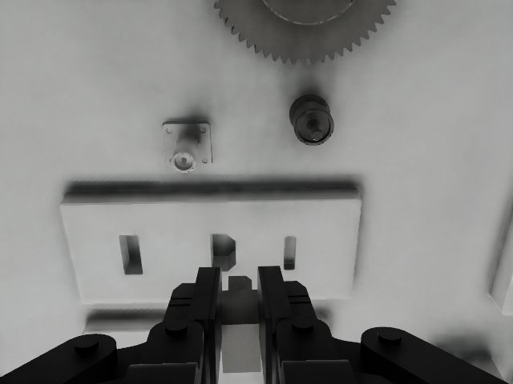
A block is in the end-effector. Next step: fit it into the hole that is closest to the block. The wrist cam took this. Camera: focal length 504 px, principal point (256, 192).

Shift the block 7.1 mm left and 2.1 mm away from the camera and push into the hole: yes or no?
Yes. It's already straight, so go ahead.

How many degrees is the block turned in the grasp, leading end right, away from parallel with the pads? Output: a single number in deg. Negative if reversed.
0

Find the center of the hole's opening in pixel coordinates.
(223, 253)

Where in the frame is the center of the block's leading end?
(240, 294)

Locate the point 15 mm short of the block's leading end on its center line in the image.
(240, 324)

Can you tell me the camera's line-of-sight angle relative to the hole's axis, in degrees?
35

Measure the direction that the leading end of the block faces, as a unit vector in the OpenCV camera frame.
[-0.03, -0.49, 0.87]

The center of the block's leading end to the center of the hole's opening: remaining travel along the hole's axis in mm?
27.8 mm

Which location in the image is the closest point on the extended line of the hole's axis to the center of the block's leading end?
(220, 298)

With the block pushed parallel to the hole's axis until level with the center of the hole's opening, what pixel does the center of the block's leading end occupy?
(240, 249)
